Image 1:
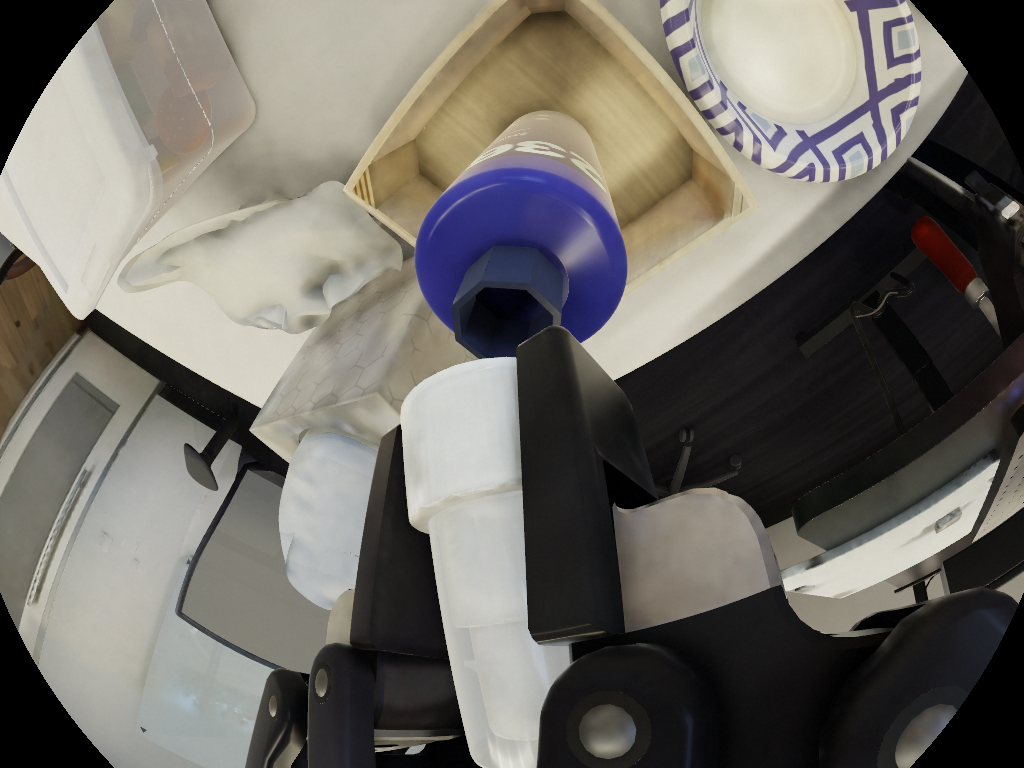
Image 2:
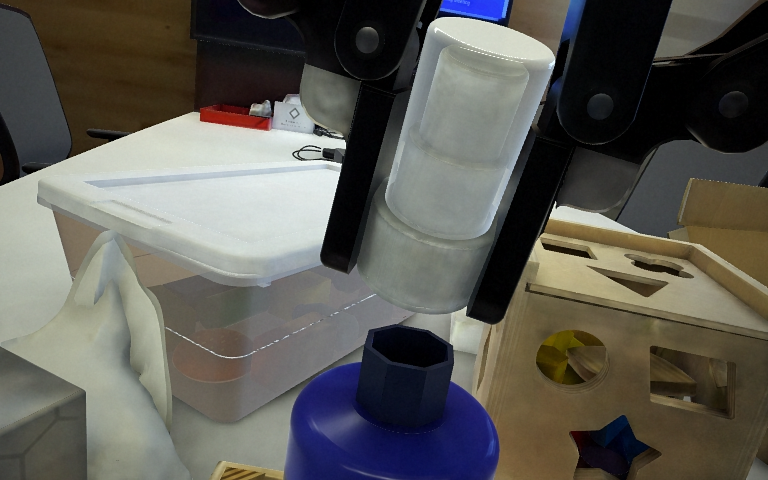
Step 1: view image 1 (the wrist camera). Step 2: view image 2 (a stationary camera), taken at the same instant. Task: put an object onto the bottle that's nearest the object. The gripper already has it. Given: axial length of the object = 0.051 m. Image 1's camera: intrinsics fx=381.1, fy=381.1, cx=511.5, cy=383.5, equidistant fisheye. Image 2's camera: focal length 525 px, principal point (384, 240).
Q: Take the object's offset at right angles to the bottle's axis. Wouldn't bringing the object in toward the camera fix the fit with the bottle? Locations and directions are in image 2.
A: No
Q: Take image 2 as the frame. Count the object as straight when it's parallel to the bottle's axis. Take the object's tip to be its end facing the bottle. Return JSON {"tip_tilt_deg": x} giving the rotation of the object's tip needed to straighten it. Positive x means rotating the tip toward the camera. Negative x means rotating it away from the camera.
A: {"tip_tilt_deg": 20}
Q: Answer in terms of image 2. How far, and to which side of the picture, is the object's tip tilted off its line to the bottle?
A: 6° to the left
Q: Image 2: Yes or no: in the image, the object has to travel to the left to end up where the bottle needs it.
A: No
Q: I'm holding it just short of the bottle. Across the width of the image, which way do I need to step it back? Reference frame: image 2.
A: To the right.
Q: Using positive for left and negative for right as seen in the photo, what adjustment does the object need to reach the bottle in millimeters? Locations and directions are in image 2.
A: -1.3 mm
